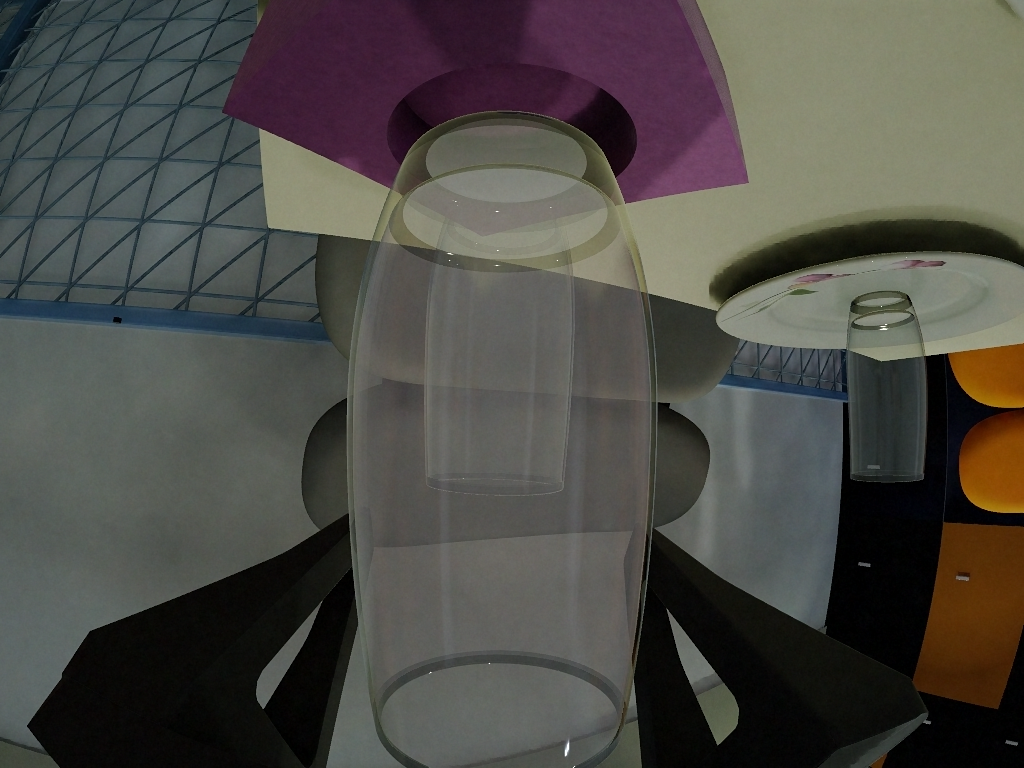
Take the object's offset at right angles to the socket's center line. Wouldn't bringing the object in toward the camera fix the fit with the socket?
Yes
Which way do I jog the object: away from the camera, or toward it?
toward
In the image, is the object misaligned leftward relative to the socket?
Yes
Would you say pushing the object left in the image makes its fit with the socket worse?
Yes
